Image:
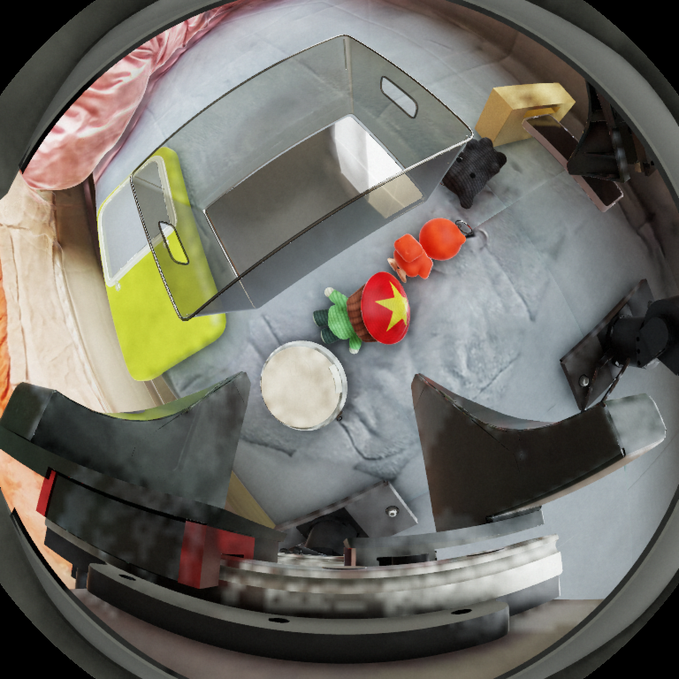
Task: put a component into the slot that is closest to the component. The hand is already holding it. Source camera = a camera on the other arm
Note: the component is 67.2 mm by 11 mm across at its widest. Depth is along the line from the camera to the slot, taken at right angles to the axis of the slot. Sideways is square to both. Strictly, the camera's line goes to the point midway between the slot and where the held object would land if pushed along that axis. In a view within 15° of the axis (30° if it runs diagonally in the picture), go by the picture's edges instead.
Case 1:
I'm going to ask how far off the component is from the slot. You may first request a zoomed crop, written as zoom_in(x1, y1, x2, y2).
zoom_in(400, 30, 610, 240)
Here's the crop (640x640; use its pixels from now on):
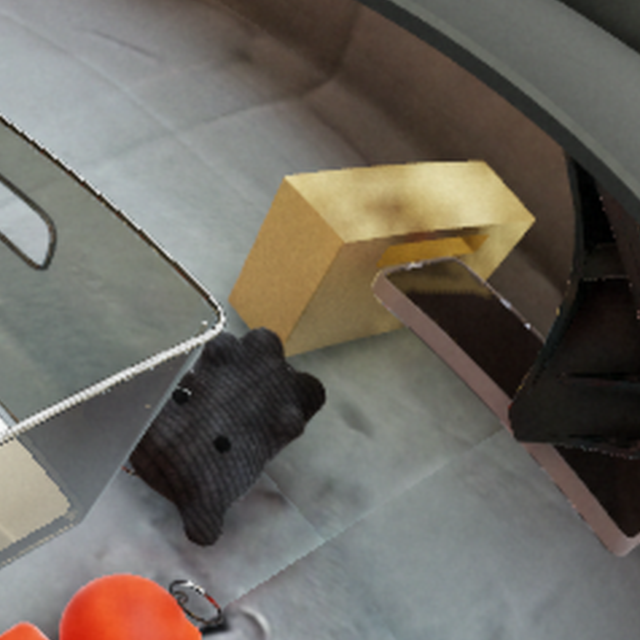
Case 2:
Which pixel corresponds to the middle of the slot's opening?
(435, 249)
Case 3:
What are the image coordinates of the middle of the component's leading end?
(410, 269)
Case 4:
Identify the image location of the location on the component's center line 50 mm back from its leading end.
(500, 353)
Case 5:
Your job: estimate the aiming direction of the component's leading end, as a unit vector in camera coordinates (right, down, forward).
[-0.52, -0.84, 0.19]
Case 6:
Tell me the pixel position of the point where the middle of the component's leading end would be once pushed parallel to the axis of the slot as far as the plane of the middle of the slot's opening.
(404, 261)
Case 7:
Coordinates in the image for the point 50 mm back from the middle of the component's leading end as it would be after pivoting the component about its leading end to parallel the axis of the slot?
(484, 366)
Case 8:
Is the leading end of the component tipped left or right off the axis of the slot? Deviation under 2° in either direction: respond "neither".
left
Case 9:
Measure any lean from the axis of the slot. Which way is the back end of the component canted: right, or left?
It's canted right.
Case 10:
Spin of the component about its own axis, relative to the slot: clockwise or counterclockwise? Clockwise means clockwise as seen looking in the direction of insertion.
clockwise
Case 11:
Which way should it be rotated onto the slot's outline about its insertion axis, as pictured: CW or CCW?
CCW
